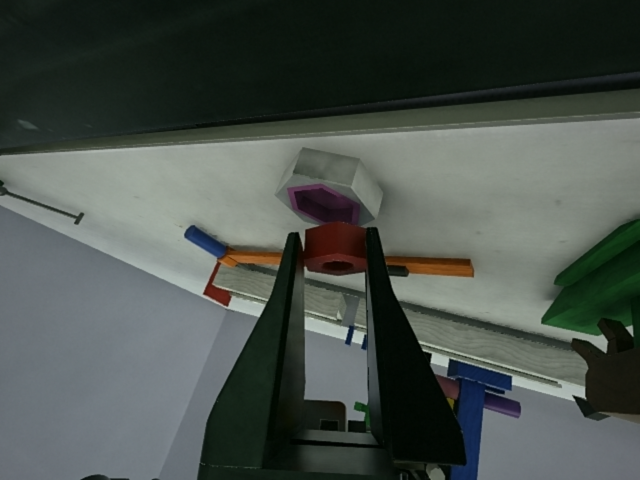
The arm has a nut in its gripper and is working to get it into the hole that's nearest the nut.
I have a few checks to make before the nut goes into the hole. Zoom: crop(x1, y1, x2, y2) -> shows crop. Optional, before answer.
crop(240, 120, 440, 320)
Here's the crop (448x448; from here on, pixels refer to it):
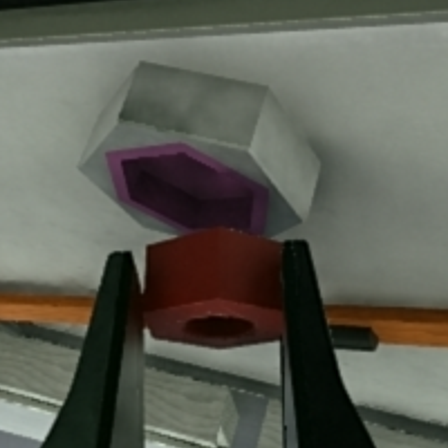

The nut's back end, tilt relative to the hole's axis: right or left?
right

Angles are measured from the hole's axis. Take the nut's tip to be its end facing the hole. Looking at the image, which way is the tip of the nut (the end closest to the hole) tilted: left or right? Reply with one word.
left

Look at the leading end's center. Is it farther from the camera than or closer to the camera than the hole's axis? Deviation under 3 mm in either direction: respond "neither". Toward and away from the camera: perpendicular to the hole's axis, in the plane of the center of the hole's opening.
closer
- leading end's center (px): (219, 260)
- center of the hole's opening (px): (187, 195)
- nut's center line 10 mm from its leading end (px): (219, 308)
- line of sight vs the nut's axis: 67°
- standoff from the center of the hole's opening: 15 mm
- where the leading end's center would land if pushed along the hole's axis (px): (238, 197)
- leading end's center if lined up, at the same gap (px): (167, 255)
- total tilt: 15°
